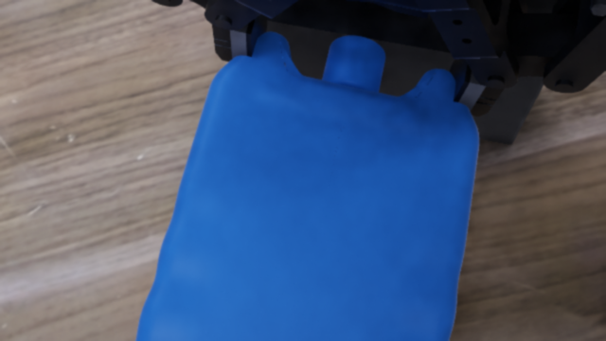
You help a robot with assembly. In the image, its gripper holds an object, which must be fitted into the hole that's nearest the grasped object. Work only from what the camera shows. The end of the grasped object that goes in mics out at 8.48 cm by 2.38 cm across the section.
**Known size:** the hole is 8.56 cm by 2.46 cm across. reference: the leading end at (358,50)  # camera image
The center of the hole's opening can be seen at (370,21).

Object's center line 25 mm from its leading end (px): (343,113)
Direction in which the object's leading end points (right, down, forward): [0.21, -0.89, 0.41]
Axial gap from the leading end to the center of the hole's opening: 15 mm
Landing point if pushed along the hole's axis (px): (366,13)
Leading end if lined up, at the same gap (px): (362,58)
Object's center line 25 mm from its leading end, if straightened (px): (343,116)
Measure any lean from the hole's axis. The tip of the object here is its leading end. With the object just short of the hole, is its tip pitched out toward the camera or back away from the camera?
Back away from the camera
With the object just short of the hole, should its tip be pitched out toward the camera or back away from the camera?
Out toward the camera
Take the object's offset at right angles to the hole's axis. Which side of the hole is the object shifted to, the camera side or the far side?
The camera side, 5 mm.
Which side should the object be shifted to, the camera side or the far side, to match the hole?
The far side, 5 mm.
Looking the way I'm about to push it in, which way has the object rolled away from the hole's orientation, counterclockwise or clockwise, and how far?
Clockwise, 5°.
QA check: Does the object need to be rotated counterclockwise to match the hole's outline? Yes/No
Yes
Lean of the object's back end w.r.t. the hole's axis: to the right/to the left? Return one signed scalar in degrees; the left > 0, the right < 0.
0
